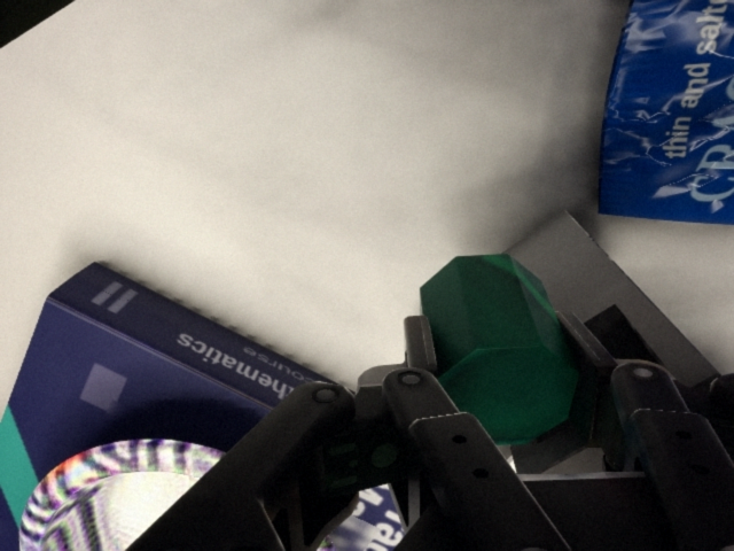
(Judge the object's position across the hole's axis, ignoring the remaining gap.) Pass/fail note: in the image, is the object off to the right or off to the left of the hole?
Off to the left

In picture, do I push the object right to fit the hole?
Yes

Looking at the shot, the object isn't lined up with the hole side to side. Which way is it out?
Left

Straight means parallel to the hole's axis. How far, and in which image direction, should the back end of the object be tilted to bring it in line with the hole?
12° to the right

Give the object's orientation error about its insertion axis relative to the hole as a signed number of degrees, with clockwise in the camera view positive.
7°

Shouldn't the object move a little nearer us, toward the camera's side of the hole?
No

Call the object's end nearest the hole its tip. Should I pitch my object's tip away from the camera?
No.

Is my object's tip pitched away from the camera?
Yes.

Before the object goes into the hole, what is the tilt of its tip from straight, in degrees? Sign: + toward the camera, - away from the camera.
-11°
